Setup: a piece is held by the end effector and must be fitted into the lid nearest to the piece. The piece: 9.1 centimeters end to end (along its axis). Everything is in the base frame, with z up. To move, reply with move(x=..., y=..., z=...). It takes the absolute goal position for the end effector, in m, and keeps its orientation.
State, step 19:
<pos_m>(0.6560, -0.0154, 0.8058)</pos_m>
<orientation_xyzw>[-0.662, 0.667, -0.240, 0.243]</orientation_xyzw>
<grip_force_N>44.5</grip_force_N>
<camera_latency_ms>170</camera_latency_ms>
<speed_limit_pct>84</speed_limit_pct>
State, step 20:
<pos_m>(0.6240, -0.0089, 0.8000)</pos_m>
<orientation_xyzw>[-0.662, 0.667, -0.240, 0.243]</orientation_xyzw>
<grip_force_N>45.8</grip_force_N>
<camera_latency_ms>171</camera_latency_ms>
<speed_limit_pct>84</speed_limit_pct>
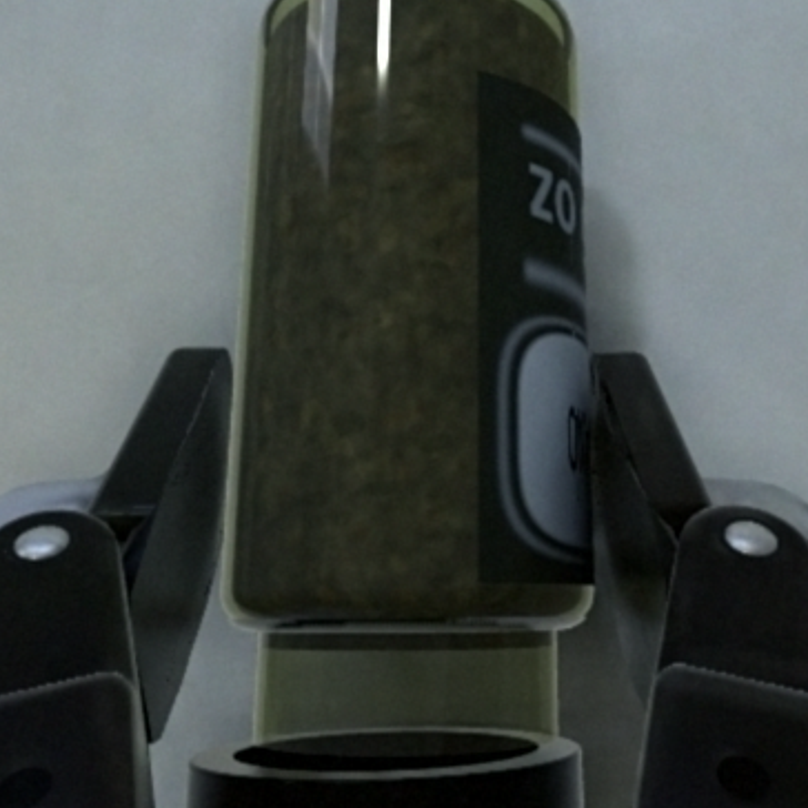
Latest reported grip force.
45.8 N
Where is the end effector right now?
(0.6240, -0.0089, 0.8000)
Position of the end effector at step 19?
(0.6560, -0.0154, 0.8058)
